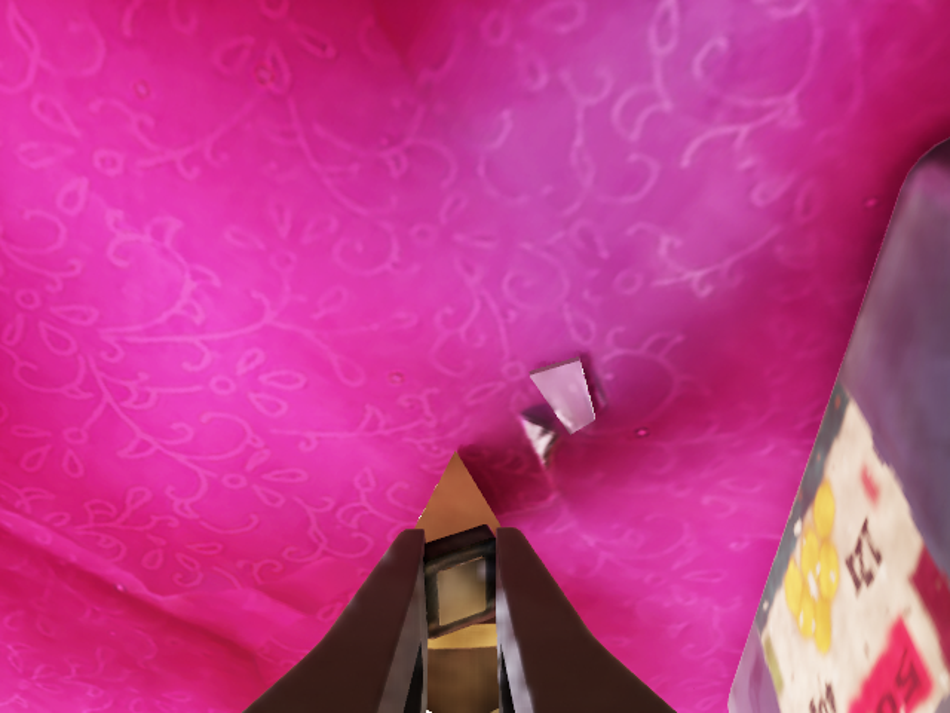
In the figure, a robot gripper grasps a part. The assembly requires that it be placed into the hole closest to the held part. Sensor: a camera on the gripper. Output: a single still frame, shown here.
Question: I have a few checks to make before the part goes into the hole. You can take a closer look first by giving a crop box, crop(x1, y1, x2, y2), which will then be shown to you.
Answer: crop(400, 520, 550, 670)
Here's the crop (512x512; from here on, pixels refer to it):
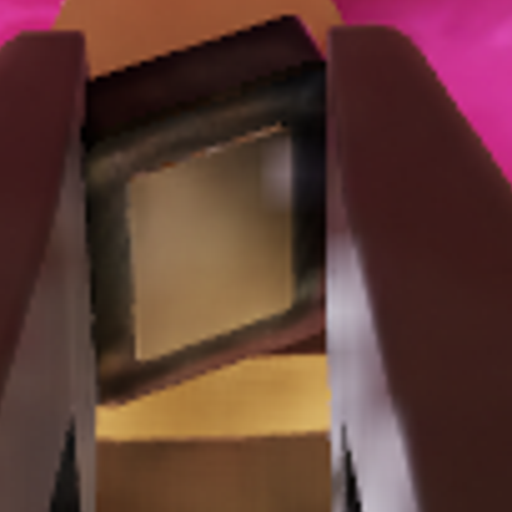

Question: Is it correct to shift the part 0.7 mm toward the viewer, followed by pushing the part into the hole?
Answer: Not yet. Roll the part 21° clockwise, as seen from its tail end. Then make that move, and slide it straight in.

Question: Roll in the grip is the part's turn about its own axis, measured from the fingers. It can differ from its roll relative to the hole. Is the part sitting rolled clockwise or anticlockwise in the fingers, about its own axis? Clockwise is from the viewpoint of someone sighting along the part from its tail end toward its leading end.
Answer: anticlockwise
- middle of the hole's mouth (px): (208, 397)
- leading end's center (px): (202, 349)
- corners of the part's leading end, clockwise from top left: (70, 366), (305, 281), (334, 332), (95, 420)
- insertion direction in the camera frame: [0.00, 0.82, 0.57]
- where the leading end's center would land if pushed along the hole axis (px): (203, 383)
